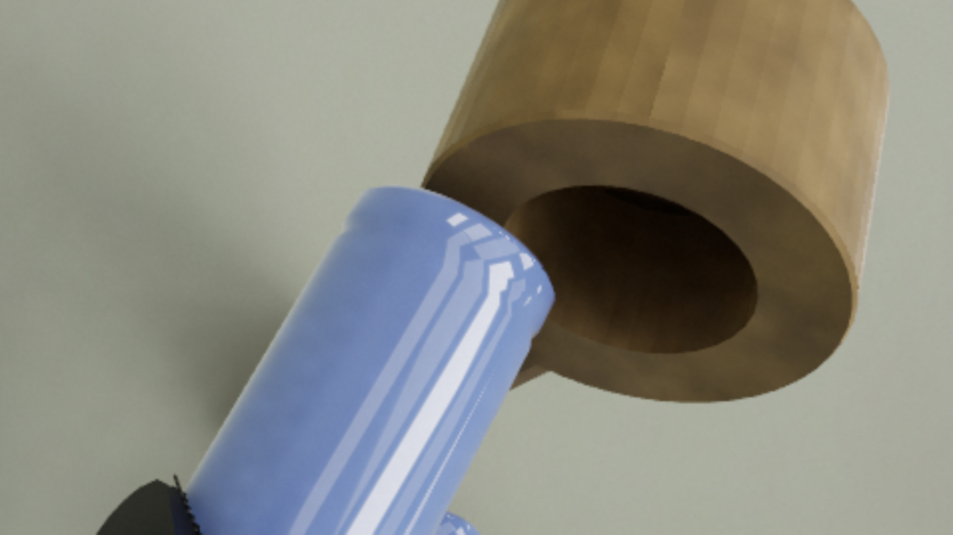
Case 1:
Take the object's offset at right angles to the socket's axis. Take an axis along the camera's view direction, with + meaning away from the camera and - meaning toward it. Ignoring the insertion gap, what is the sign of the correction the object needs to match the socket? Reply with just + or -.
+
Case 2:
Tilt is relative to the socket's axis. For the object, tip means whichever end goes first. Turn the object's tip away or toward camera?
away
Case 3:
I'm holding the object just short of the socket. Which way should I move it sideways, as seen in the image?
Right.
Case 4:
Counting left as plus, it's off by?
13.6 mm
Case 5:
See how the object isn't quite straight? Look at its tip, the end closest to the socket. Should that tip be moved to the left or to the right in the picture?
Left
